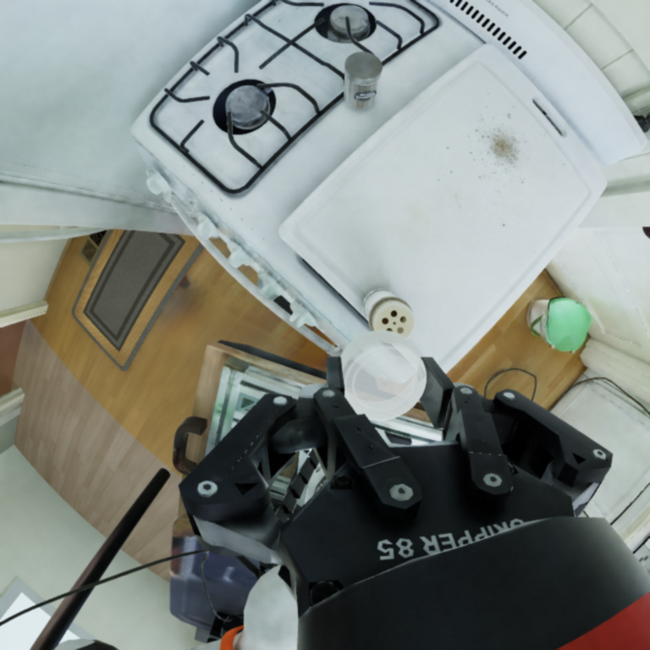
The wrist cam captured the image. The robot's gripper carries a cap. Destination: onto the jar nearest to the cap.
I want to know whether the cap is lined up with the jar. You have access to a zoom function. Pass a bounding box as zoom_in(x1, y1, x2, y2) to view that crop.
zoom_in(240, 210, 450, 420)
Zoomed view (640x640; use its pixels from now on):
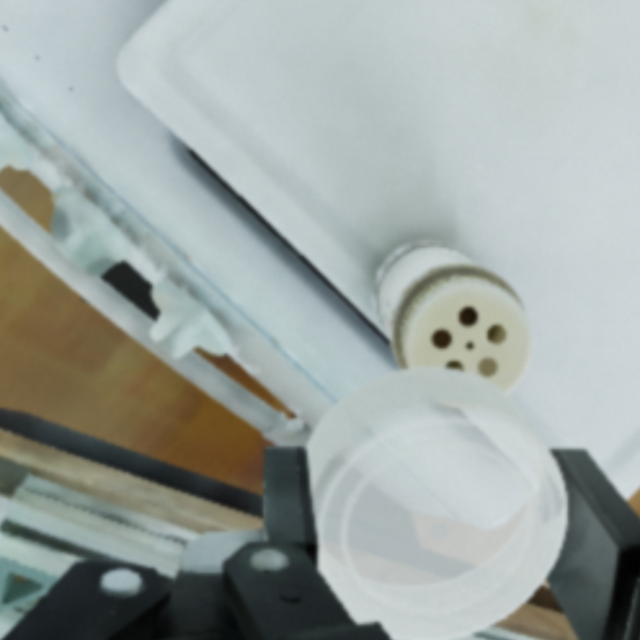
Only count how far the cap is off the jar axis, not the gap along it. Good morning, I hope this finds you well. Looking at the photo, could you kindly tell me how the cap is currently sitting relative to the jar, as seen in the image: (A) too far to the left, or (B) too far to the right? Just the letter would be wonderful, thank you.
A
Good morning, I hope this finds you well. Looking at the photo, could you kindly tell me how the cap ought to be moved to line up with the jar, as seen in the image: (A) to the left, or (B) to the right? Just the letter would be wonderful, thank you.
B
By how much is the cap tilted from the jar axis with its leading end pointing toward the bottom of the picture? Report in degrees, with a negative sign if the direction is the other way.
-5.6
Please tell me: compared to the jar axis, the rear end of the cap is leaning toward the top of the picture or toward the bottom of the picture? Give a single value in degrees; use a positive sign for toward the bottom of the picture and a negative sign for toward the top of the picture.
5.6
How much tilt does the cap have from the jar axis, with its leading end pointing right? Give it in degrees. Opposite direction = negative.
-2.9
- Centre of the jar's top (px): (470, 346)
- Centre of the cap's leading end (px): (420, 484)
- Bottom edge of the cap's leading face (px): (412, 590)
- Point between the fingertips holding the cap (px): (421, 490)
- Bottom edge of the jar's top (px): (467, 410)
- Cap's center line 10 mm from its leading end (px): (430, 510)
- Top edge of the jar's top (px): (472, 280)
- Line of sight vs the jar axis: 15.7°
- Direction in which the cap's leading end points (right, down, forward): [-0.01, -0.31, 0.95]
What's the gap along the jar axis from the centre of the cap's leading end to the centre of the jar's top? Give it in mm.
Can't tell exactly at this size: roughly 110 to 140 mm. A closer look would help.
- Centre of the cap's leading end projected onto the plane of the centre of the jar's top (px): (369, 342)
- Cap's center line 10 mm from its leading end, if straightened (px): (428, 504)
